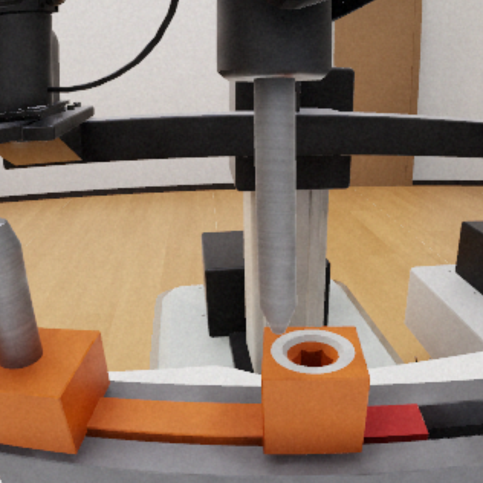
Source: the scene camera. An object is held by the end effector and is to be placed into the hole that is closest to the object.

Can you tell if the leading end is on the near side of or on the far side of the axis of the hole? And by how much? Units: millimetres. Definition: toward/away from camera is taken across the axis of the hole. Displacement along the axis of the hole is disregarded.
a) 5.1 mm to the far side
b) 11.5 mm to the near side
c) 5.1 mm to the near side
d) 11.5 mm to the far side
c
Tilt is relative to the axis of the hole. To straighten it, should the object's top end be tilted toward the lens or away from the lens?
Toward the lens, 4 degrees.
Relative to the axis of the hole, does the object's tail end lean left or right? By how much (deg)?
Left, 2°
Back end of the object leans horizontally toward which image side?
Left
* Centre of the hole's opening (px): [313, 350]
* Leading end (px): [278, 332]
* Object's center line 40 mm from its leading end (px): [274, 78]
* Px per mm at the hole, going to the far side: 2.9
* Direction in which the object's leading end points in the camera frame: [0.00, 0.96, 0.28]
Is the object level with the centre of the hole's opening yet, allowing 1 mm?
No
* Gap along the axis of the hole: 6.3 mm
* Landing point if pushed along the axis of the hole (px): [278, 364]
